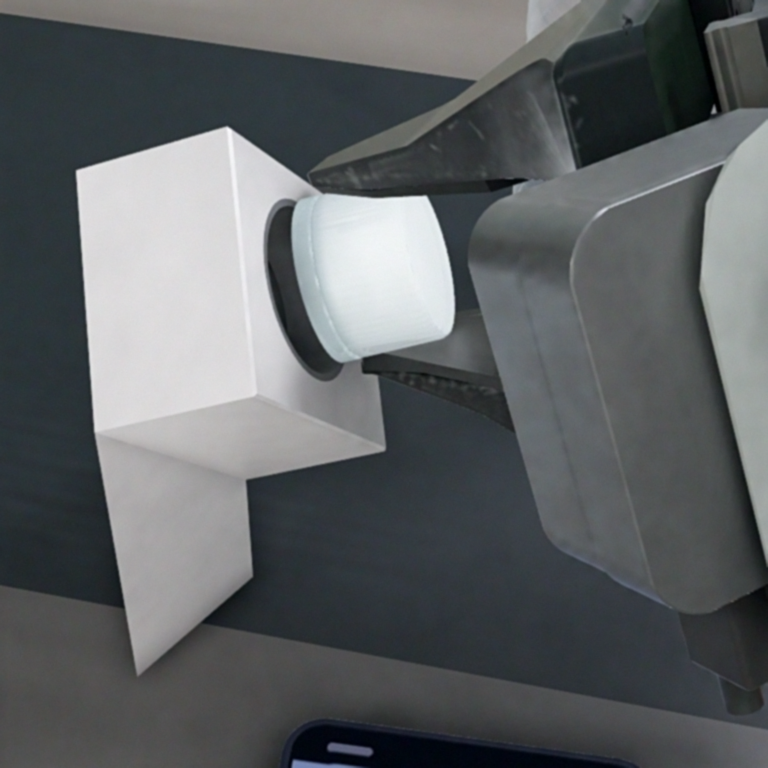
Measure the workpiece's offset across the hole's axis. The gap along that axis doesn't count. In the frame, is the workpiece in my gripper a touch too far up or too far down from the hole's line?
up

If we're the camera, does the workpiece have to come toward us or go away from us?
toward us

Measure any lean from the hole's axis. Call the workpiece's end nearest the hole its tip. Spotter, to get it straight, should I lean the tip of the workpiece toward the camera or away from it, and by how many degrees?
Away from the camera, 5°

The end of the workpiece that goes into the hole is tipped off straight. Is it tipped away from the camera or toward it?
toward

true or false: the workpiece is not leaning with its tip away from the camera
true
